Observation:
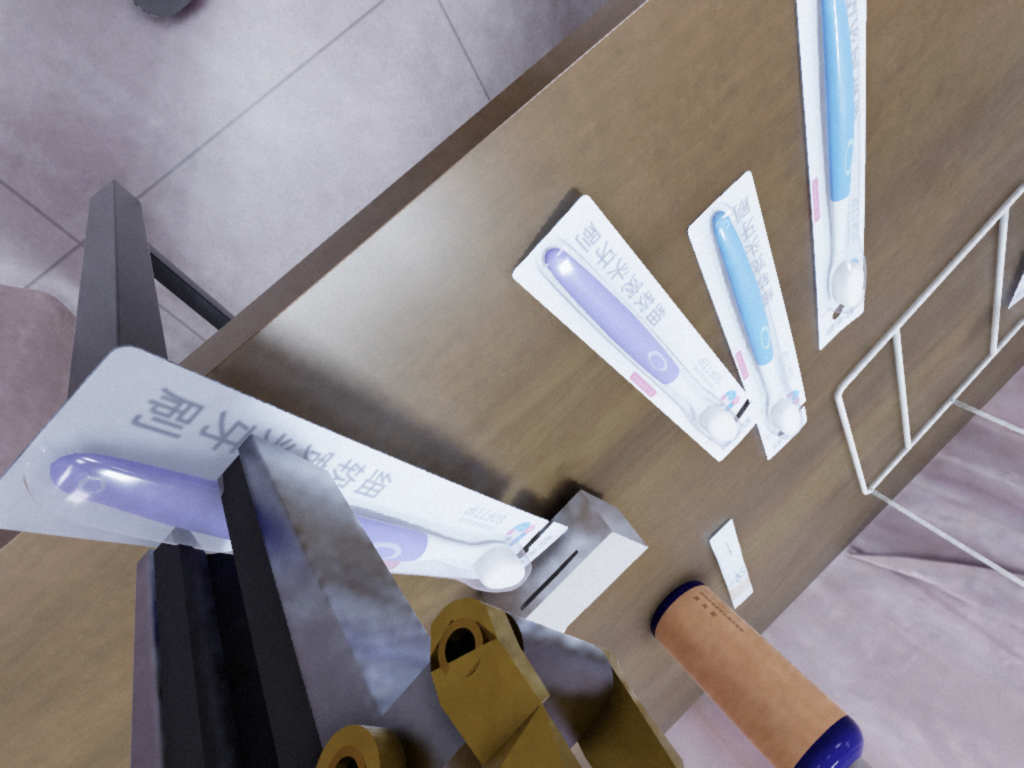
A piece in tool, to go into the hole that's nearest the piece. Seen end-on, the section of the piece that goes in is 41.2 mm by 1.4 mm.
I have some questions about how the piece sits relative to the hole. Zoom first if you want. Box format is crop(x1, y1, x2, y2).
crop(250, 318, 700, 768)
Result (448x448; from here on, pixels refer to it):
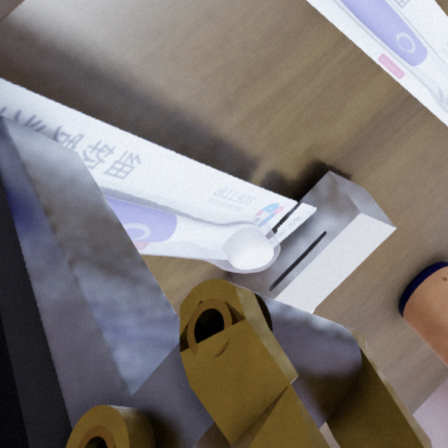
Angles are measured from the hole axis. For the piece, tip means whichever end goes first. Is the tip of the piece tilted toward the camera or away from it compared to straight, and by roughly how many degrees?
Away from the camera, 15°
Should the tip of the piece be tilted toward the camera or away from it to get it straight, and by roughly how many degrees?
Toward the camera, 15°
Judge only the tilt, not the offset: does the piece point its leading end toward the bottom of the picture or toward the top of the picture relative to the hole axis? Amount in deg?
2° up
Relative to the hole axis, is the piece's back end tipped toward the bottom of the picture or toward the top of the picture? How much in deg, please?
2° down
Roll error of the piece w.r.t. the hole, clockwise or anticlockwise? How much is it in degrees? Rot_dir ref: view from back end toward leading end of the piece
1° clockwise
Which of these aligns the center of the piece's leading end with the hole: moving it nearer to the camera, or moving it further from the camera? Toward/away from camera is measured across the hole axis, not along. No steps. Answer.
Nearer
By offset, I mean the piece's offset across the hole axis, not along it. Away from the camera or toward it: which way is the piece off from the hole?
away
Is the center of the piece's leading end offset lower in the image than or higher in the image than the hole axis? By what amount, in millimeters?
10.9 mm higher
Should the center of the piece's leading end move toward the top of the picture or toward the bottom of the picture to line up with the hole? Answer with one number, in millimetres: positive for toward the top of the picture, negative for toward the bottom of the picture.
-10.9
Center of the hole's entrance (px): (297, 261)
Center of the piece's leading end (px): (287, 234)
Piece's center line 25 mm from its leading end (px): (267, 230)
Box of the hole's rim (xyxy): [270, 231, 325, 290]
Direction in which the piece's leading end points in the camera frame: [0.42, 0.34, 0.84]
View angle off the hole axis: 36°
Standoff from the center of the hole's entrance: 3.4 mm
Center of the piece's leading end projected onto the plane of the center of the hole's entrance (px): (291, 236)
